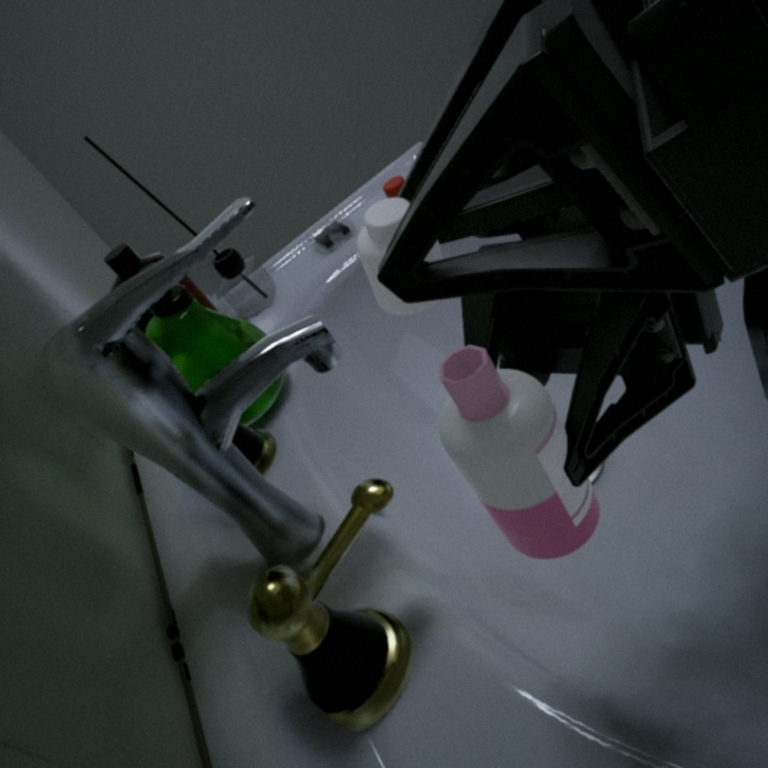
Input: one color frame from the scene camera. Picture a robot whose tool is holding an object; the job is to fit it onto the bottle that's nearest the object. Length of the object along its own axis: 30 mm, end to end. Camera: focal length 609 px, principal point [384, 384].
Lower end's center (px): [411, 288]
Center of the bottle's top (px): [462, 364]
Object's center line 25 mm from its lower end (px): [390, 224]
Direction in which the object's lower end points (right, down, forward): [0.27, 0.62, 0.73]
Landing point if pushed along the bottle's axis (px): [453, 359]
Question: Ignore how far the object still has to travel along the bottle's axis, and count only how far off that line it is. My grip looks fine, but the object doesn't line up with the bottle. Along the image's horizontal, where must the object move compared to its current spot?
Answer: To the right of it.
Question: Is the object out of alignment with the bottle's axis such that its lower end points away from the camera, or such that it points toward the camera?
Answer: Away
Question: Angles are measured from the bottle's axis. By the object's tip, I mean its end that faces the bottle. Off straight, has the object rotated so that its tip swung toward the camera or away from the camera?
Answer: Away from the camera
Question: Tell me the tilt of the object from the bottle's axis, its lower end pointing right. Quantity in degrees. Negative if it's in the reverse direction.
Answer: -9
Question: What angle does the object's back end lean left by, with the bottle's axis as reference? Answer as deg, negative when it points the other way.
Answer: -9
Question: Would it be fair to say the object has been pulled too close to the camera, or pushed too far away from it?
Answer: pushed
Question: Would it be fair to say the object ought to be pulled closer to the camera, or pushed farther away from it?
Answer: pulled
